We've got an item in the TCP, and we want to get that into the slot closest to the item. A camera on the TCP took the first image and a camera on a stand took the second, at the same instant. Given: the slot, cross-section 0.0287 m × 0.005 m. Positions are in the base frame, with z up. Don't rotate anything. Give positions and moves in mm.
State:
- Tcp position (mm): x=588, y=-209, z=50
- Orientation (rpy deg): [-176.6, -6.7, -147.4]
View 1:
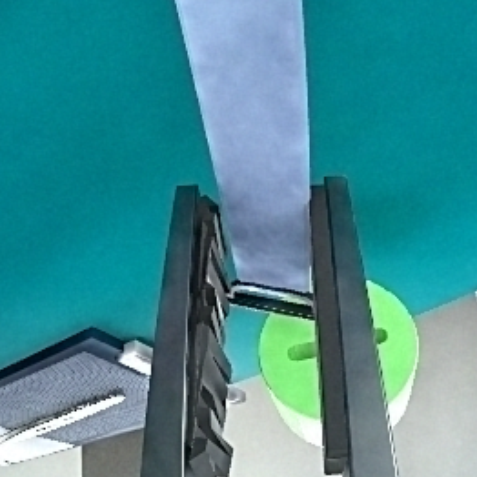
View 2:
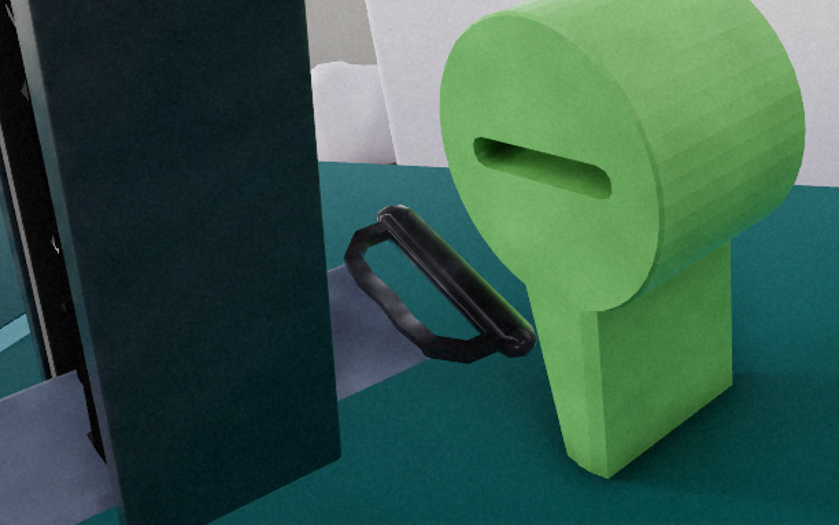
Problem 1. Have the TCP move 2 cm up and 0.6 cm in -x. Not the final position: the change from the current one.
x=-6, y=0, z=20
